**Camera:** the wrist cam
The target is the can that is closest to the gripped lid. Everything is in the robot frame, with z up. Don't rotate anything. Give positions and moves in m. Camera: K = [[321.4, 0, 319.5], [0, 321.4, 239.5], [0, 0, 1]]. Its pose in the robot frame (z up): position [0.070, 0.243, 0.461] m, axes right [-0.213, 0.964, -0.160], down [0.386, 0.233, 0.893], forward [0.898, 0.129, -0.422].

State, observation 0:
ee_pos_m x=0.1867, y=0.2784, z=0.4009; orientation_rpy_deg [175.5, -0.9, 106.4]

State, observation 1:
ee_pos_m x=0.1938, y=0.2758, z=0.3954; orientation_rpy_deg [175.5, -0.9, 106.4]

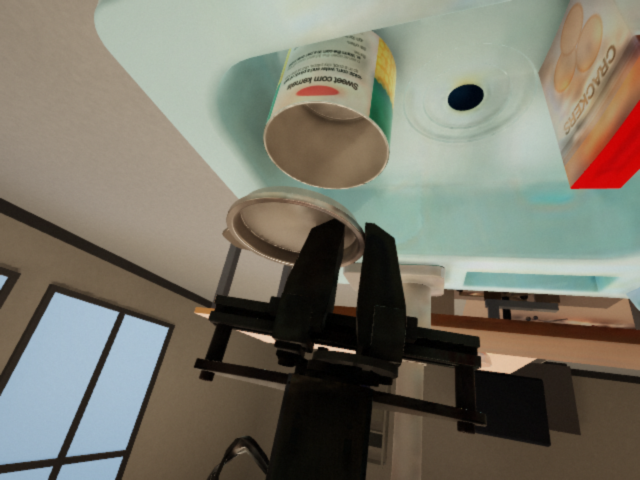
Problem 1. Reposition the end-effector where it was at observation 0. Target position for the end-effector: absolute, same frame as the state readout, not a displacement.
x=0.1867, y=0.2784, z=0.4009
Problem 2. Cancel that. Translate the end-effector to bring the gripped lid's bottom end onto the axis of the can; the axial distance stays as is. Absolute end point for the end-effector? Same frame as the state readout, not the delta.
x=0.1834, y=0.2801, z=0.3954
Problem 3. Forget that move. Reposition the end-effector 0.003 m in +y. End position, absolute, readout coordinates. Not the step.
x=0.1938, y=0.2788, z=0.3954
